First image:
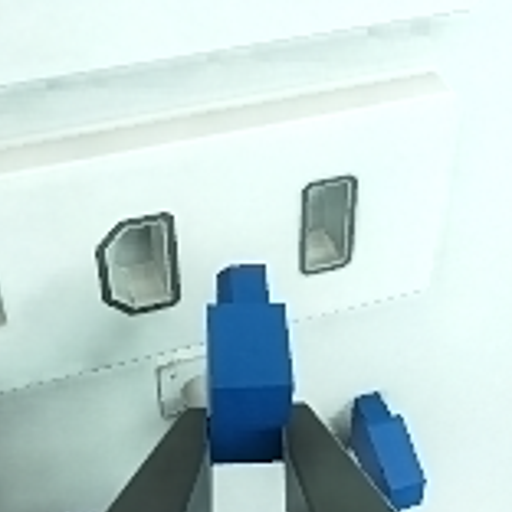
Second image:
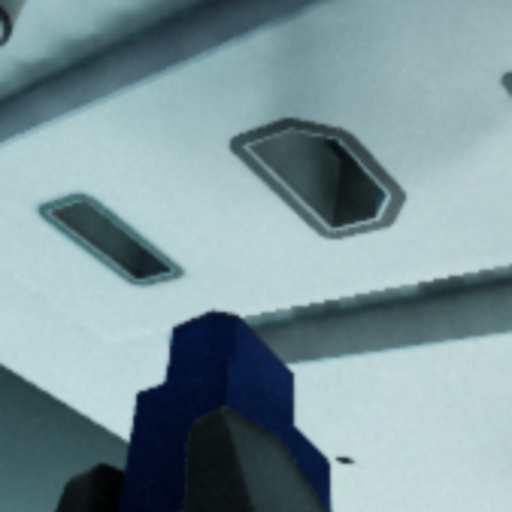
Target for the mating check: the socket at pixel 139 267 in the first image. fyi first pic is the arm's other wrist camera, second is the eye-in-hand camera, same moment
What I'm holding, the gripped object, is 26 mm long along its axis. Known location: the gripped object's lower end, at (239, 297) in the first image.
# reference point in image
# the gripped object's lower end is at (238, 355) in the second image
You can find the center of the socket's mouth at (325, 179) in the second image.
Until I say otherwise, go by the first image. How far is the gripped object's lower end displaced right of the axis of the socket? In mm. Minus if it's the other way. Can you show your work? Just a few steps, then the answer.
Leading end at (239, 297), socket at (139, 267)
Gap along the axis ≈ 19.0 mm
Pushed straight in, it lands at (207, 230)
Its miss has a component of 77.8 px right
Scale that way ≈ 5.51 px/mm
Offset = 77.8 / 5.51 = 14.1 mm
Answer: 14.1
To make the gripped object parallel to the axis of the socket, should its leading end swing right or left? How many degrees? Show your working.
Leading end at (239, 297)
20 mm back along its center line: (247, 394)
If it were straight, that would be at (278, 380)
The difference has a component of 34.3 px left
At about 6.44 px/mm, that's 34.3 / 6.44 = 5.3 mm
Its back end leans asin(5.3 / 20) = 15° that way, so its leading end points right
Answer: Left, 15 degrees
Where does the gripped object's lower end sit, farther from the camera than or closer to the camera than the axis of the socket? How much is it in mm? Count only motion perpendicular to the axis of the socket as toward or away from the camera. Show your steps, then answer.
The first image: leading end at (239, 297), socket at (139, 267)
The second image: leading end at (238, 355), socket at (325, 179)
Let g be the gap along the axis, d the offset away from the first image's camera, and s the offset to the right in the first image
s ≈ 14.1 mm
In the first image it looks 10.6 mm out along the axis: 0.66 g + 0.75 d - 0.04 s = 10.6
In the second image it looks 22.5 mm out along the axis: 0.8 g - 0.38 d + 0.47 s = 22.5
Solving: g = 19.0 mm, d = -1.8 mm
Answer: Closer, 1.8 mm
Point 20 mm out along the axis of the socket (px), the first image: (166, 341)
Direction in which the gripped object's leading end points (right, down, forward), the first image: [-0.10, -0.74, 0.66]
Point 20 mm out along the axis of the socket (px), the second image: (304, 326)
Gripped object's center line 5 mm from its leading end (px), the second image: (237, 389)
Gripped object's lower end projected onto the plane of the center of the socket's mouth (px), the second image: (262, 226)
